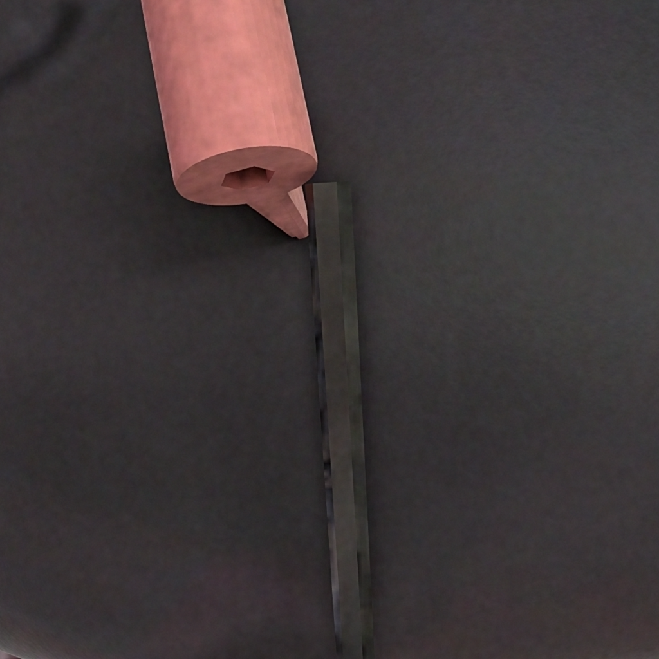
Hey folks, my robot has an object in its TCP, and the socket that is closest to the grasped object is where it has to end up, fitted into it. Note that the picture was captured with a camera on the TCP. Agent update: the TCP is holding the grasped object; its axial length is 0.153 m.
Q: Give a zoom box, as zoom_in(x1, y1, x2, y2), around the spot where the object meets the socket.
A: zoom_in(160, 100, 450, 390)
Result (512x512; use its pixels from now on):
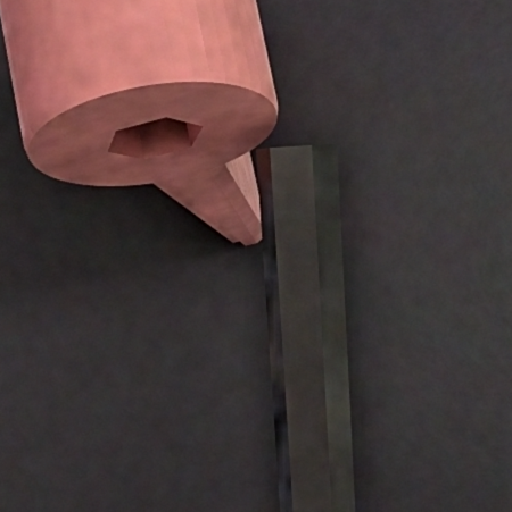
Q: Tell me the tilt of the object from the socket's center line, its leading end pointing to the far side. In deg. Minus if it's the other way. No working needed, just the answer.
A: -20
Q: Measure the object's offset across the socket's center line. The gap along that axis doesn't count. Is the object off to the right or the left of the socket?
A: It's off to the right.
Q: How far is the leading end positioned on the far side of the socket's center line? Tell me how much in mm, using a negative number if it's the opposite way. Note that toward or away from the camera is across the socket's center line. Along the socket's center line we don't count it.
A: 1.6
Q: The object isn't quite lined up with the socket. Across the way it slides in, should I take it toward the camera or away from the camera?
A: toward
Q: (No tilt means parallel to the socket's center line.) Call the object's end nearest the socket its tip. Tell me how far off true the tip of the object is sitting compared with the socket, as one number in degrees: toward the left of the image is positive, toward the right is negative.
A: -8°
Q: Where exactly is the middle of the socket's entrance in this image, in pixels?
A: (154, 139)
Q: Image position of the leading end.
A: (296, 146)
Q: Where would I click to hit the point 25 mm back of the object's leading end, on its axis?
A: (315, 498)
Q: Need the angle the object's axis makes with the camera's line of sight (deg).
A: 89°
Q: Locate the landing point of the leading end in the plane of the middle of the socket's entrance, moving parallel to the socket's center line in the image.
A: (290, 121)
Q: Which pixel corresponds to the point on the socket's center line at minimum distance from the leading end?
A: (159, 164)
